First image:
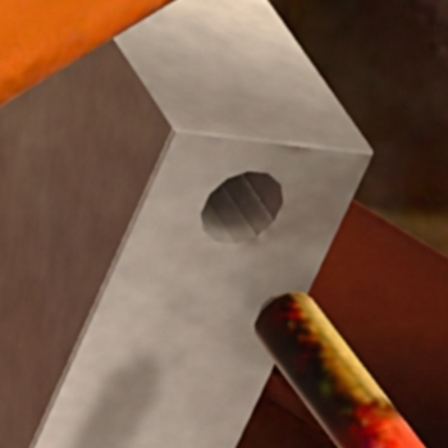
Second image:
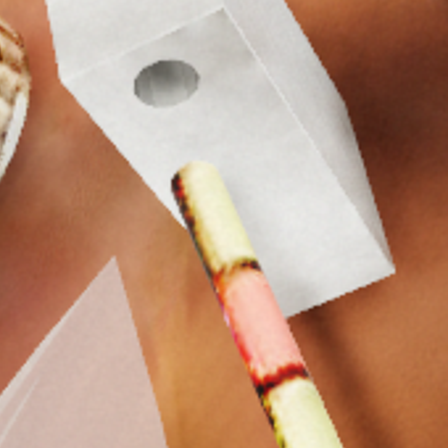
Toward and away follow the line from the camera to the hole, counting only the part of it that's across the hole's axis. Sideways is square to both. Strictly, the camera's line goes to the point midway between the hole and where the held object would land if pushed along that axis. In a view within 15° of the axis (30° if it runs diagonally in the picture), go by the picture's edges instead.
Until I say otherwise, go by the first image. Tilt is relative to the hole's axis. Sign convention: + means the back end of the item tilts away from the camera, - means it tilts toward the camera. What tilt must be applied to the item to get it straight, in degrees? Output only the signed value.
-8
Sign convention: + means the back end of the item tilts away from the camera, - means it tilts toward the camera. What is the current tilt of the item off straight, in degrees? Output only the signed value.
+8
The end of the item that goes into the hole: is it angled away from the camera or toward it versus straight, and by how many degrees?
Toward the camera, 8°
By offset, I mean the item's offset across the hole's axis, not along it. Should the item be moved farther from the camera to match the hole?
No
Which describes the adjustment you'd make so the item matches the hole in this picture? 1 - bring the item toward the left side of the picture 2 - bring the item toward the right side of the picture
2
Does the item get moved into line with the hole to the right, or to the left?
right
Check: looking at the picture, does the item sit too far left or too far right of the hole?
Too far left
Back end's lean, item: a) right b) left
a
